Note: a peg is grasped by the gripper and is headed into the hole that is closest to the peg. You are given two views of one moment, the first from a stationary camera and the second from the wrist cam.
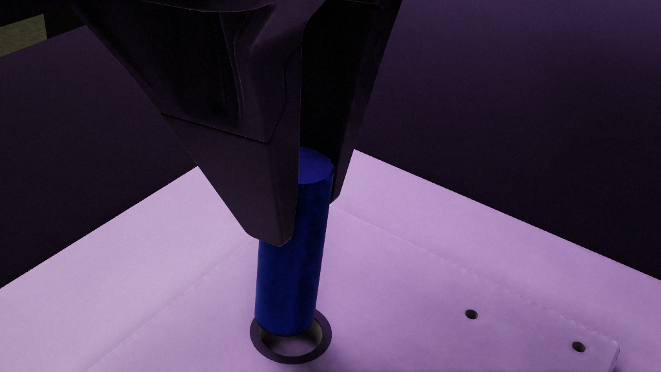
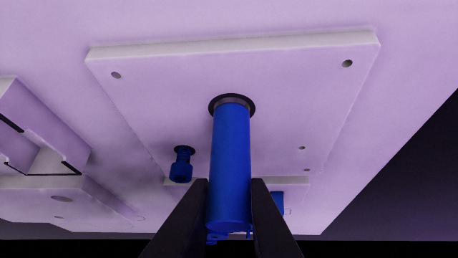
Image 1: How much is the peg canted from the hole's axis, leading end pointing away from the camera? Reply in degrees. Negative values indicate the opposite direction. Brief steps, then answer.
If it were straight, the peg would be seen about 43° from end-on
It's seen about 43° from end-on
Its tail end leans 43 - 43 = 0°
So: 0
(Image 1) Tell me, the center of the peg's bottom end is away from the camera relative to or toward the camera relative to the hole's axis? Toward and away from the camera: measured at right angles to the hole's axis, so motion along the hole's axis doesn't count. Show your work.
Image 1: leading end at (284, 315), hole at (291, 331)
Image 2: leading end at (231, 112), hole at (231, 109)
Let g be the gap along the axis, d the offset away from image 1's camera, and s the offset to the right in image 1
s ≈ -2.2 mm
In image 1 it looks 4.1 mm out along the axis: 0.67 g + 0.74 d + 0.01 s = 4.1
In image 2 it looks 1.5 mm out along the axis: 0.77 g - 0.39 d + 0.5 s = 1.5
Solving: g = 4.2 mm, d = 1.7 mm
So: away
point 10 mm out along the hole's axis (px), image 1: (293, 305)
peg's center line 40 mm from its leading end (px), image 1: (296, 196)
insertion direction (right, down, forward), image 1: [-0.10, 0.81, 0.58]
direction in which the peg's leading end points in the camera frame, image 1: [-0.11, 0.81, 0.58]
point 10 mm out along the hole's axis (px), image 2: (231, 126)
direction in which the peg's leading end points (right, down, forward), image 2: [0.02, -0.82, 0.57]
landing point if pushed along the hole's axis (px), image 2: (231, 105)
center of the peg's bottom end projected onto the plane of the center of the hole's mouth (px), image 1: (283, 326)
